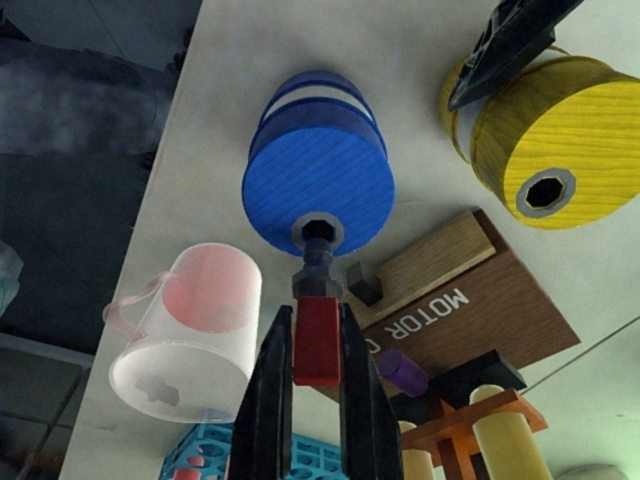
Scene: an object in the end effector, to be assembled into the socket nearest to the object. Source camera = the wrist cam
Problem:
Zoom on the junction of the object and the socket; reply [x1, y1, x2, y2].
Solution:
[260, 200, 390, 330]
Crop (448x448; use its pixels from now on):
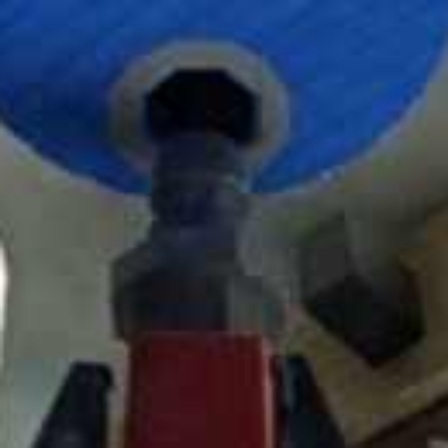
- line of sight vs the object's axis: 47.0°
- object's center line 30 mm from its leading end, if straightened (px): [201, 332]

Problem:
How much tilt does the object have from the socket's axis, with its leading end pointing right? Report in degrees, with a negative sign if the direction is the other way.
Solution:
0.7

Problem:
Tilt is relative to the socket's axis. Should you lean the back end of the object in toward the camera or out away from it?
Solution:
toward

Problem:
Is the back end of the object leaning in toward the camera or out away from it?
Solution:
away
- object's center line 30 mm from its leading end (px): [198, 365]

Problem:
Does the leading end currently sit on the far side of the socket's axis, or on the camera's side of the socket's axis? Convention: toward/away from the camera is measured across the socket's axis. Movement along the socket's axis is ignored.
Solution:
far side

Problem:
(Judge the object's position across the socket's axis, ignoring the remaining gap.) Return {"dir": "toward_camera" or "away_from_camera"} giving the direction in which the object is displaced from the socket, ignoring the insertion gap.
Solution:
{"dir": "away_from_camera"}
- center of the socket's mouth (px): [199, 118]
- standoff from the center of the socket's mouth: 2.8 mm
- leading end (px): [200, 155]
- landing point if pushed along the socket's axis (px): [200, 142]
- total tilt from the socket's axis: 10.1°
